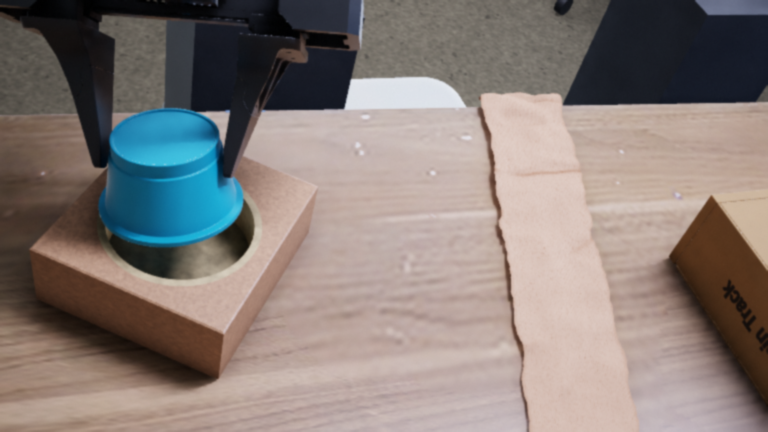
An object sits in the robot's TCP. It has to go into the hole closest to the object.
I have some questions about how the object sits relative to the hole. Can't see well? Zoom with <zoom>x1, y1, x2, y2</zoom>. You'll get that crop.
<zoom>10, 60, 320, 370</zoom>
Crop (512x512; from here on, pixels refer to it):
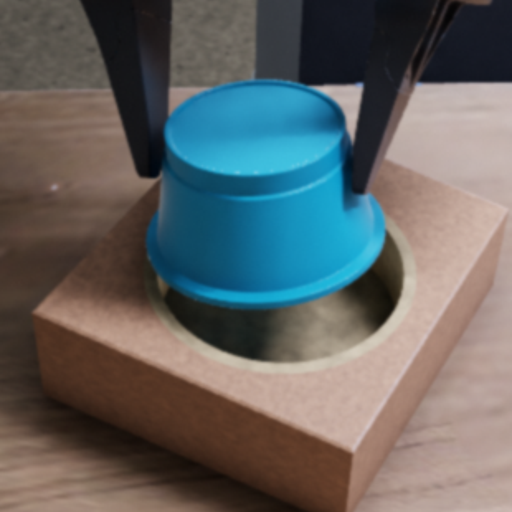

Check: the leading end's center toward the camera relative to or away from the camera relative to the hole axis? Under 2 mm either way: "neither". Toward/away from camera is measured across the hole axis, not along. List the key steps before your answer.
Leading end at [268, 235], hole at [283, 268]
Gap along the axis ≈ 8.0 mm
Pushed straight in, it lands at [267, 251]
Its miss has a component of 16.0 px away from the camera
Scale that way ≈ 2.25 px/mm
Offset = 16.0 / 2.25 = 7.1 mm
Answer: Away

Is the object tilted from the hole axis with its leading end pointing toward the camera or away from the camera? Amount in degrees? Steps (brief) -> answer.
If it were straight, the object would be seen about 43° from end-on
It's seen about 53° from end-on
Its back end leans 53 - 43 = 10° away from the camera, so its leading end points toward the camera
Answer: Toward, 10°

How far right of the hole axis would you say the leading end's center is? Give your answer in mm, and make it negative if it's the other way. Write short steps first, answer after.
Leading end at [268, 235], hole at [283, 268]
Gap along the axis ≈ 8.0 mm
Pushed straight in, it lands at [267, 251]
Its miss has a component of 16.6 px left
Scale that way ≈ 3.13 px/mm
Offset = 16.6 / 3.13 = 5.3 mm
Answer: -5.3

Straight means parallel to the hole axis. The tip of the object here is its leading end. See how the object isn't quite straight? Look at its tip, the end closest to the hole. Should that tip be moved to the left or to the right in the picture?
Left

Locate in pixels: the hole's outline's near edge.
[279, 363]

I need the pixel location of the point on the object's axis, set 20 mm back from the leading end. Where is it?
[262, 184]

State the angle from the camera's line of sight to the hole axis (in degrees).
42°

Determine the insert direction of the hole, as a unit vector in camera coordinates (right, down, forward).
[-0.20, 0.67, 0.71]

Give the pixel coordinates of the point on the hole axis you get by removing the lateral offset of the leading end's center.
[284, 251]
